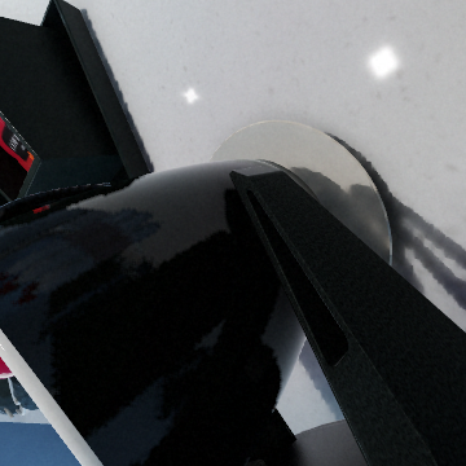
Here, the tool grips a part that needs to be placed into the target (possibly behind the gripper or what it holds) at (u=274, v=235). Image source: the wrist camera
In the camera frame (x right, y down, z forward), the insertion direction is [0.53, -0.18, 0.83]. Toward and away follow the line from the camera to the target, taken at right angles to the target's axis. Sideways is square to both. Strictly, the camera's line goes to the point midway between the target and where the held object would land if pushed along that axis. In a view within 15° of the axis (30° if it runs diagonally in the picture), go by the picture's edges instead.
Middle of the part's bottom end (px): x=269, y=223
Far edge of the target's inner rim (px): x=212, y=265
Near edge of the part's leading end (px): x=318, y=199
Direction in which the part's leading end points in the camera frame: [0.54, -0.40, 0.74]
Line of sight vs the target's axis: 38.7°
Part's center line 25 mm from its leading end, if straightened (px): x=233, y=240
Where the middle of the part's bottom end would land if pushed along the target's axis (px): x=283, y=216

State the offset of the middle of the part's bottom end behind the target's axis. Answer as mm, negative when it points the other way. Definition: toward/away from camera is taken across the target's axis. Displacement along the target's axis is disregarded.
-10.5

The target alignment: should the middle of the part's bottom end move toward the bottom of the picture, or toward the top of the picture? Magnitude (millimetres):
6.4 mm down

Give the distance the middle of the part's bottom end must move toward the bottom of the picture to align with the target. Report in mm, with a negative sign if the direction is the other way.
+6.4

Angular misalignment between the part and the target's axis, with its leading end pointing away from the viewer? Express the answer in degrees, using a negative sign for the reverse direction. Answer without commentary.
-8.7

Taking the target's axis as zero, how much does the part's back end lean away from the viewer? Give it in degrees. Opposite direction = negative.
+8.7

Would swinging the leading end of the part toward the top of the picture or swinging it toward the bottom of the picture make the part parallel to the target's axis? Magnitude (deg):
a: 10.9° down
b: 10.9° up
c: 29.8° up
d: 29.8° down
a

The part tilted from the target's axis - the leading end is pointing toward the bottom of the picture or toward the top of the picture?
Up
